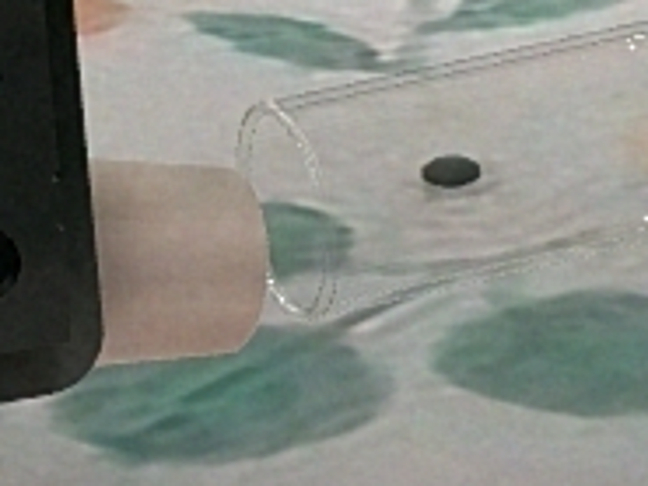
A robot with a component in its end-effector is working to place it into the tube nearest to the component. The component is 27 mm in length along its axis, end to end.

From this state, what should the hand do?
Tilt the component's back end 10.9 degrees toward the bottom of the picture and 4.6 degrees away from the viewer, pivoting on its leading end. Shift the component 3.0 mm toward the top of the picture and 5.5 mm away from the viewer. Then guide it straight in.
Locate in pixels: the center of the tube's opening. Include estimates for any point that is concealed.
(279, 212)
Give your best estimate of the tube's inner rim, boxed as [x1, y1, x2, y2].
[240, 115, 320, 309]
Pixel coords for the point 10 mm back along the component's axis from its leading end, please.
(124, 260)
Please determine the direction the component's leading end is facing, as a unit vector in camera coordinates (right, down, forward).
[0.90, 0.01, 0.43]
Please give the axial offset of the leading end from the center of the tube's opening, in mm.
7.3 mm
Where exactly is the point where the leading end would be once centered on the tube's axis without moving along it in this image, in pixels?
(202, 230)
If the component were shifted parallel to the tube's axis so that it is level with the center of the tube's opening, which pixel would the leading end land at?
(309, 242)
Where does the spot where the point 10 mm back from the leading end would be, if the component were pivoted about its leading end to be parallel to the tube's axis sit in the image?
(123, 283)
